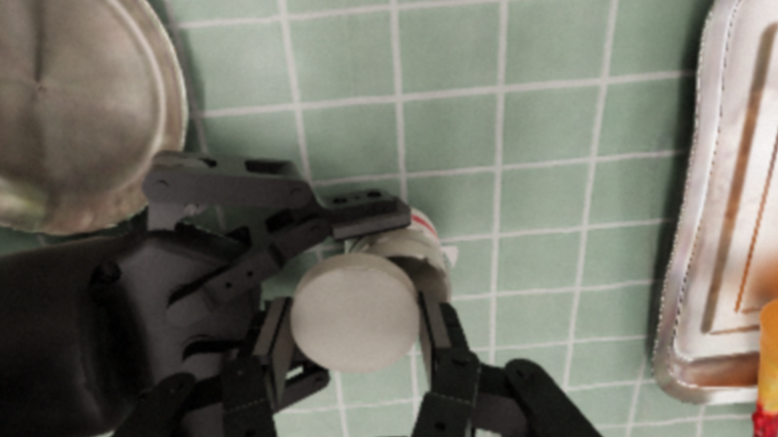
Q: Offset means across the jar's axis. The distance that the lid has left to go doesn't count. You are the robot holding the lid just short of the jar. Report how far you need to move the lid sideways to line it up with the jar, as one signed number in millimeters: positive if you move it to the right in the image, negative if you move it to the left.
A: +18.6 mm
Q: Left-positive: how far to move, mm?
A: -18.6 mm
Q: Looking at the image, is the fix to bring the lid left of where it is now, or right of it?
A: The fix is to bring it right.
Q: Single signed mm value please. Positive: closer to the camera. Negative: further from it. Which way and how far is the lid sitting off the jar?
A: -1.7
